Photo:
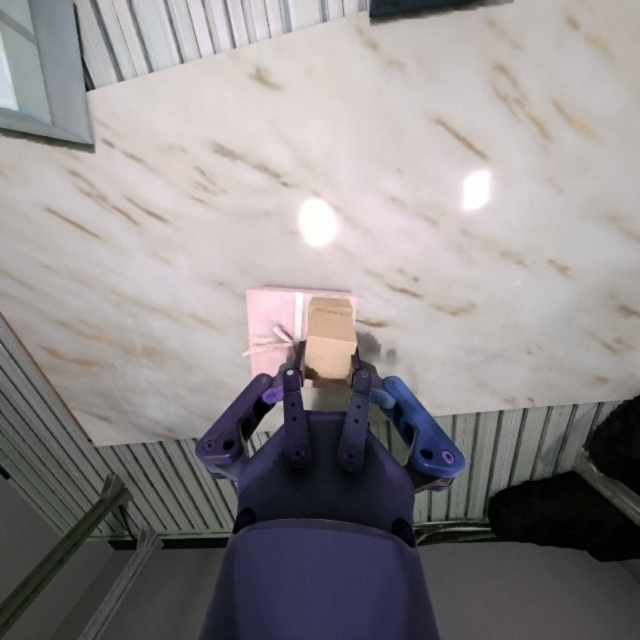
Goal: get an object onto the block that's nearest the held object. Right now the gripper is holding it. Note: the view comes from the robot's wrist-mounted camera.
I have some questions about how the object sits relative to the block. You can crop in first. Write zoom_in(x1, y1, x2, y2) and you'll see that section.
zoom_in(290, 290, 390, 390)
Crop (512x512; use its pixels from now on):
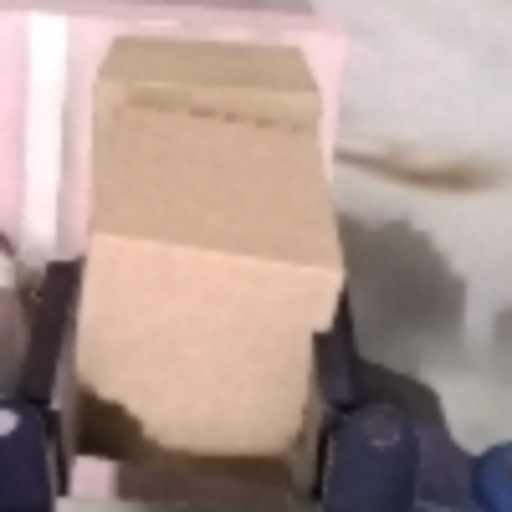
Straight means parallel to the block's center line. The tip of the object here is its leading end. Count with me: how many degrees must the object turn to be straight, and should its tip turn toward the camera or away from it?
10 degrees, away from the camera.
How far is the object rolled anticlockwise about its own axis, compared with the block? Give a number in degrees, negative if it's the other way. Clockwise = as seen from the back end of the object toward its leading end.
-6
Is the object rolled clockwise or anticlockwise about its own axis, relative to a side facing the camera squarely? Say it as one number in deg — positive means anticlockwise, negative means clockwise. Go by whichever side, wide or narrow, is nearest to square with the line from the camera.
-8
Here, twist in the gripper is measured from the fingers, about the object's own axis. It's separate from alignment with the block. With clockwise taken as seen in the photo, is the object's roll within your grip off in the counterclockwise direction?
No
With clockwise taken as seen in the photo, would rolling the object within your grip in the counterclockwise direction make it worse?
No
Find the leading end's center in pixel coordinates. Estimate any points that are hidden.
(198, 218)
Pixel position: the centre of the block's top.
(199, 203)
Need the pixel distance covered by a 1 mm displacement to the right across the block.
4.6
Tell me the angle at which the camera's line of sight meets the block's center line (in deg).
21°
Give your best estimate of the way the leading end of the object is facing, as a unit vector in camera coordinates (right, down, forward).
[0.06, -0.48, 0.88]
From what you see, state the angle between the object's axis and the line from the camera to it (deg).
32°
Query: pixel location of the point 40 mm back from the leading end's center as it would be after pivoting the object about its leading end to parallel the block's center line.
(197, 304)
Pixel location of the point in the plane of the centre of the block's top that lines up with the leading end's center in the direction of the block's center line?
(198, 206)
